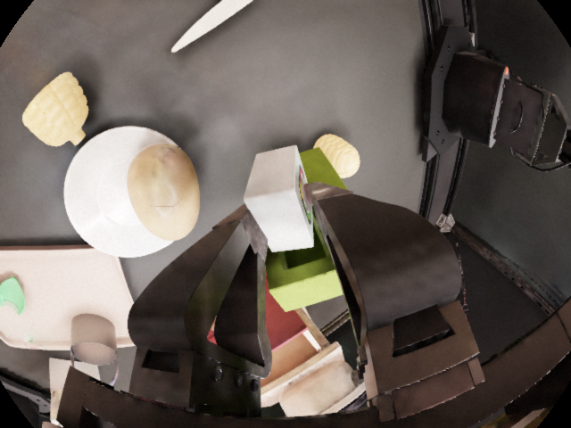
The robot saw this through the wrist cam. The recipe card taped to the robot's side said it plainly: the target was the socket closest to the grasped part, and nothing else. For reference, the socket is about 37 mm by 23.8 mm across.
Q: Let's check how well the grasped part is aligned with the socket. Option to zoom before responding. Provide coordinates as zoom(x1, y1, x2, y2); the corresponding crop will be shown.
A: zoom(190, 160, 370, 340)
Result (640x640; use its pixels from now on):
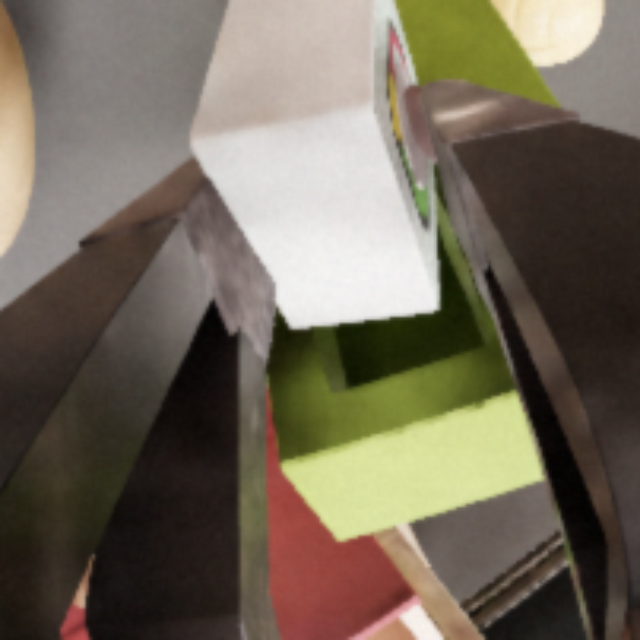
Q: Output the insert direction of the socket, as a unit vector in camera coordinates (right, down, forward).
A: [0.26, 0.68, 0.69]
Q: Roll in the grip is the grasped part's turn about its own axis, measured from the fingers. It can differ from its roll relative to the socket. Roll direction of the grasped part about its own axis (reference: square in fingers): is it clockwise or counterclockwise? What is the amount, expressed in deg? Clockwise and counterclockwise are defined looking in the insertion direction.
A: Clockwise, 7 degrees
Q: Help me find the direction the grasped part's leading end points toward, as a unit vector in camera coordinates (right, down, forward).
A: [0.28, 0.68, 0.68]
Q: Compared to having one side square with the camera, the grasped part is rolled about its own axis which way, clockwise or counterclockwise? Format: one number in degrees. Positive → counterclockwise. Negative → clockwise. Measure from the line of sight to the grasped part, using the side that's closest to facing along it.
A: -17
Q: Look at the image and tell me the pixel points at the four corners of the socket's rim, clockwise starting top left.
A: [288, 209], [426, 163], [496, 341], [326, 396]
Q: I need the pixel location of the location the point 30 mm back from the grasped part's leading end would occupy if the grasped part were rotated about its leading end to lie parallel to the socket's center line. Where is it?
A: [310, 71]
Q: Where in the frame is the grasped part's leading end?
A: [368, 228]
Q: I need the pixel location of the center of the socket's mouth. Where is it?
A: [381, 269]
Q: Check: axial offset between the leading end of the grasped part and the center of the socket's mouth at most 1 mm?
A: No
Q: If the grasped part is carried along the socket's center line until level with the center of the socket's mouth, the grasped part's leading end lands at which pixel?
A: [373, 243]
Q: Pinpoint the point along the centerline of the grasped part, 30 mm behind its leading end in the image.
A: [307, 71]
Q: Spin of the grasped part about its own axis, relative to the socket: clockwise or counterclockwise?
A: Clockwise
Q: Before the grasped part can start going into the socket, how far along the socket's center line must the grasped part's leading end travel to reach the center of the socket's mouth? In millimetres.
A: 3 mm
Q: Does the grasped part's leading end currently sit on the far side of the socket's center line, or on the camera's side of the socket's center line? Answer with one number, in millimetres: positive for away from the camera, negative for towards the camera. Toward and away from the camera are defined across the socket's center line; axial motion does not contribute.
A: 5
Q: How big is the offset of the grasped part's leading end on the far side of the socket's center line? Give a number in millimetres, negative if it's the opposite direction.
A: 5
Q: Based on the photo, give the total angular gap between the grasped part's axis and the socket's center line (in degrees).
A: 1 degree
